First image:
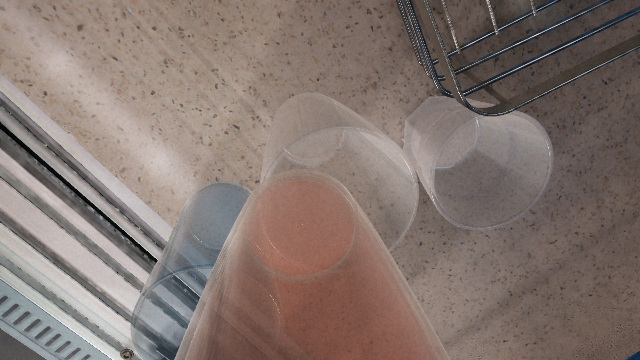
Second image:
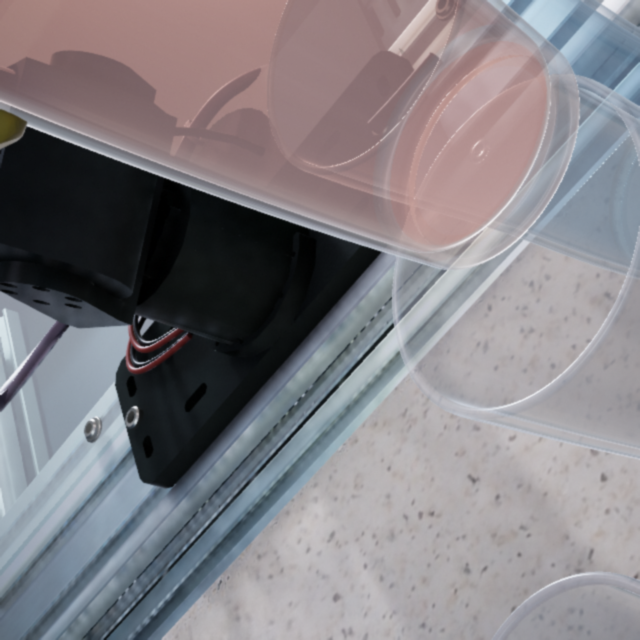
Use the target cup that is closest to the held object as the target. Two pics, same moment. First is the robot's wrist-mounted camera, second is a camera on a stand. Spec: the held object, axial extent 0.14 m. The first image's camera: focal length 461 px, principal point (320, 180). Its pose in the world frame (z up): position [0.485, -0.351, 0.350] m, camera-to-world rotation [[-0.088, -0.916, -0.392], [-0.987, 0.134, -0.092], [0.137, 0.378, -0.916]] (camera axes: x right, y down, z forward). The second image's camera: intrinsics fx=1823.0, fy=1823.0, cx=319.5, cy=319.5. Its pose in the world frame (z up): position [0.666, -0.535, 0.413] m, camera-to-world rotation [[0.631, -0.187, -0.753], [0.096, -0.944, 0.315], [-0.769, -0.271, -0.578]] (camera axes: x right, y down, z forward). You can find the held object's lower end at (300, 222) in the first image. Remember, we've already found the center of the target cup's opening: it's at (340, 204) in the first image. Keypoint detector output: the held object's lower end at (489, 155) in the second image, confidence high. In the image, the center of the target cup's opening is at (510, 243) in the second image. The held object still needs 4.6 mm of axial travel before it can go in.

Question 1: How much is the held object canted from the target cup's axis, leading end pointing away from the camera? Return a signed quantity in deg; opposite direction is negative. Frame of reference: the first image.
1
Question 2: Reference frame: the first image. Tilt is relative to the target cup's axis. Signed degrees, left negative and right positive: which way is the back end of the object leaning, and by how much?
-4°
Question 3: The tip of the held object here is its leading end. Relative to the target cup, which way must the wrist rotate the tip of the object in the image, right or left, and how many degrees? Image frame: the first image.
Left, 4 degrees
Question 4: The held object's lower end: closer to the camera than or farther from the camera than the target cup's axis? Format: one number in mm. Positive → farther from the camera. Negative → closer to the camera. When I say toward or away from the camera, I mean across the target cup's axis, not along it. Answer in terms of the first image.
0
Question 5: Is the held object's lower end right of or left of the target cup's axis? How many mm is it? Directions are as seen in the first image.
22 mm left
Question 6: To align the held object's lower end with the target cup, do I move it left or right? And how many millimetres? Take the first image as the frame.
22 mm right
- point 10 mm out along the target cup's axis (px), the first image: (344, 213)
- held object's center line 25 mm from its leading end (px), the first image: (302, 248)
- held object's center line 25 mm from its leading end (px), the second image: (412, 113)
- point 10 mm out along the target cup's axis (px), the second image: (479, 230)
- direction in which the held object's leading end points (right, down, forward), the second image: [0.75, 0.34, 0.56]
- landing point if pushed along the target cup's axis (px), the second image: (503, 162)
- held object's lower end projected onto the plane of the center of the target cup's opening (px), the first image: (299, 218)
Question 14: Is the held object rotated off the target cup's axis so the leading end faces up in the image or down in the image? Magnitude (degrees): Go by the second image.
4° down
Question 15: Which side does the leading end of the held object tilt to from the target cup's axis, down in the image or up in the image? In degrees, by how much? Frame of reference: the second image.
4° down
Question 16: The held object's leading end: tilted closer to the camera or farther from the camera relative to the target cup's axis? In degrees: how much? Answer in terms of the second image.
1° closer
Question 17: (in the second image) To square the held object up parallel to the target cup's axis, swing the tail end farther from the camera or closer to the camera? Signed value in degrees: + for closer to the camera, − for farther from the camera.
1
